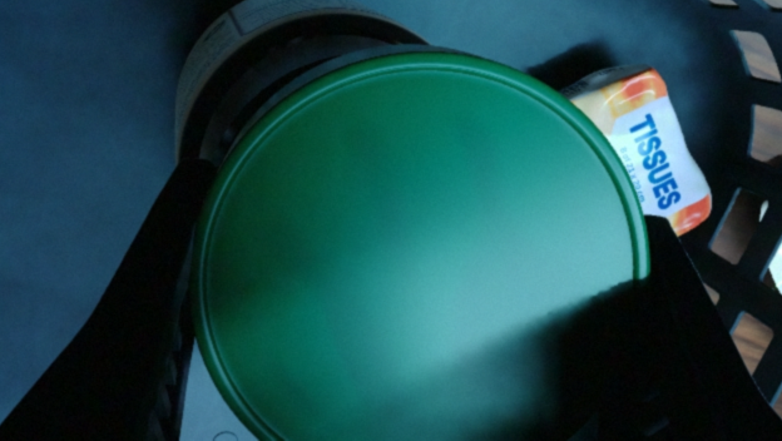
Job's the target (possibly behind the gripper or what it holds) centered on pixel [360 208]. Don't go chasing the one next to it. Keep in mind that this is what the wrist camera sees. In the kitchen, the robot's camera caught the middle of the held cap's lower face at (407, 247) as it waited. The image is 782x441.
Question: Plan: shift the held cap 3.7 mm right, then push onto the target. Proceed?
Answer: Not yet. That move goes the wrong way. Tilt the held cap's tail end 9° right and 8° down in the image, pivoting on its leading end. Move the held cap 3.7 mm left. Then push it straight on.

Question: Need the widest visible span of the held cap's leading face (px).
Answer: 400

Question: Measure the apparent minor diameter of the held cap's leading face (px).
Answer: 383

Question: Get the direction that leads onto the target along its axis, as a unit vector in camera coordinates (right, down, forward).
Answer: [-0.25, -0.35, 0.90]

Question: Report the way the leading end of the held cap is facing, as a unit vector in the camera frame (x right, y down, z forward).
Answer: [-0.09, -0.22, 0.97]

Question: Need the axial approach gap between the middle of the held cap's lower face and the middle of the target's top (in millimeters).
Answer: 20.8

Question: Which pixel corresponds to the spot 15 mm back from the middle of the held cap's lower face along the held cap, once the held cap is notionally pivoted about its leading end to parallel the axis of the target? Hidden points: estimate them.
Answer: (433, 285)

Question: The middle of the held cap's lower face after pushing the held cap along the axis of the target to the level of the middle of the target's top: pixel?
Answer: (379, 206)
